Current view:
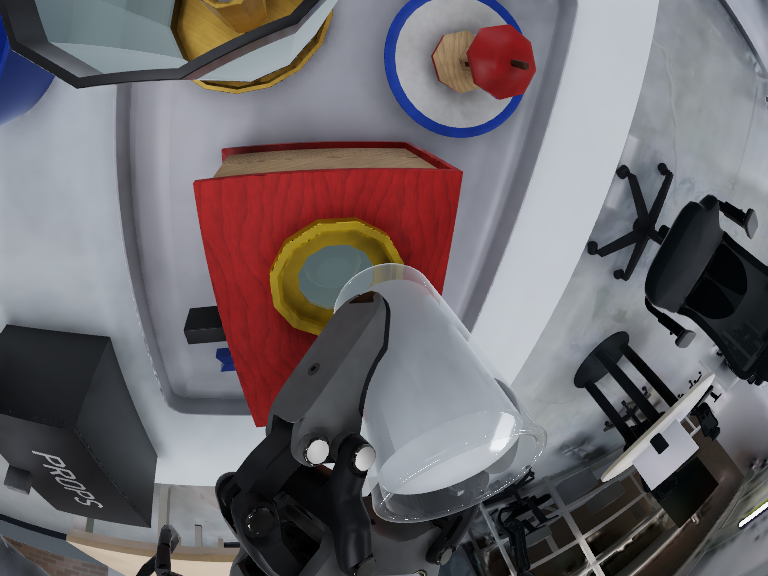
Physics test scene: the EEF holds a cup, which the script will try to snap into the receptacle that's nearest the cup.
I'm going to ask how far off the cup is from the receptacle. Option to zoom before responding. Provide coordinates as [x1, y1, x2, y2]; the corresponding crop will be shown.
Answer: [140, 140, 530, 530]
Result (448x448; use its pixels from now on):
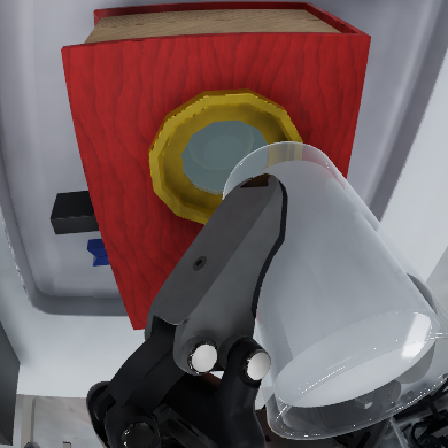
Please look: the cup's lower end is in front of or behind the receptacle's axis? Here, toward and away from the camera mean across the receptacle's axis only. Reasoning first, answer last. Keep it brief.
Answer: Leading end at (279, 190), receptacle at (227, 166)
Gap along the axis ≈ 5.8 mm
Pushed straight in, it lands at (276, 182)
Its miss has a component of 31.9 px away from the viewer
Scale that way ≈ 1.94 px/mm
Offset = 31.9 / 1.94 = 16.4 mm
Answer: behind
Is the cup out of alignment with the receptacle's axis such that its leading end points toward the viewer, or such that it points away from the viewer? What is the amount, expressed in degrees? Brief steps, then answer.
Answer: If it were straight, the cup would be seen about 40° from end-on
It's seen about 39° from end-on
Its tail end leans 40 - 39 = 1° toward the viewer, so its leading end points away from the viewer
Answer: 1 degree away
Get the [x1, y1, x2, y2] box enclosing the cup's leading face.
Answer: [223, 140, 332, 233]
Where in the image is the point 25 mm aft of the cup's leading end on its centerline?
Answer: (297, 229)
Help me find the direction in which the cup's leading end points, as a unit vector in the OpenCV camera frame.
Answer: [-0.26, -0.53, 0.80]
